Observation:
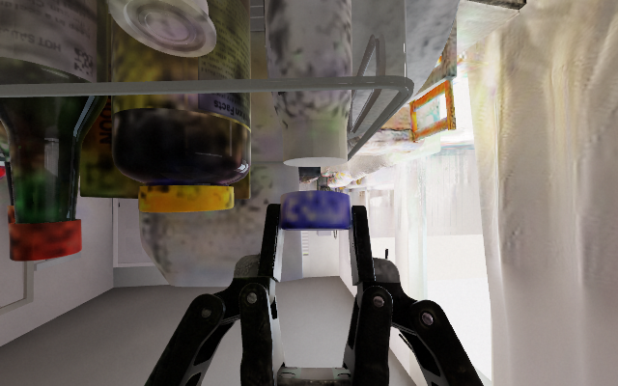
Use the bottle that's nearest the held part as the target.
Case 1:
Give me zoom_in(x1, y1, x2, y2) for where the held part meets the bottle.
zoom_in(260, 120, 390, 250)
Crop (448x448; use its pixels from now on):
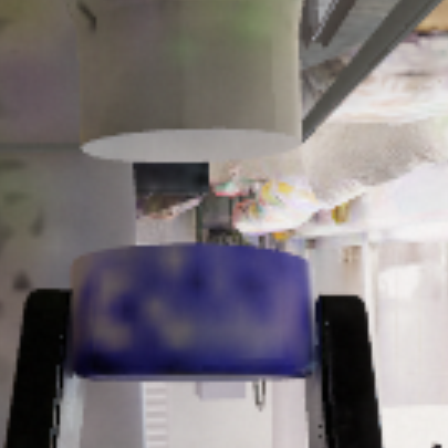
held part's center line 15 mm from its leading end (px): (191, 361)
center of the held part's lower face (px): (191, 266)

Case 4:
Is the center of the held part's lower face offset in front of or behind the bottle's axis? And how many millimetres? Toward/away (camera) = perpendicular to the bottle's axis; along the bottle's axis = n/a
Unclear from this view: probably between 10.0 mm in front and 6.0 mm behind. I'd look again from closer, or from another side.

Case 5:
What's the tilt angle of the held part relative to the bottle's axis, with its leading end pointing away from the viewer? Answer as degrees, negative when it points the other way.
+10
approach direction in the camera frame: [-0.01, -1.00, 0.01]
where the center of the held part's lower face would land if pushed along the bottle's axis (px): (189, 149)

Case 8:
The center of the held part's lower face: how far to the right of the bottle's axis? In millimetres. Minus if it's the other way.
-0.1
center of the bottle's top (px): (190, 149)
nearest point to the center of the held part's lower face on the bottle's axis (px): (191, 266)
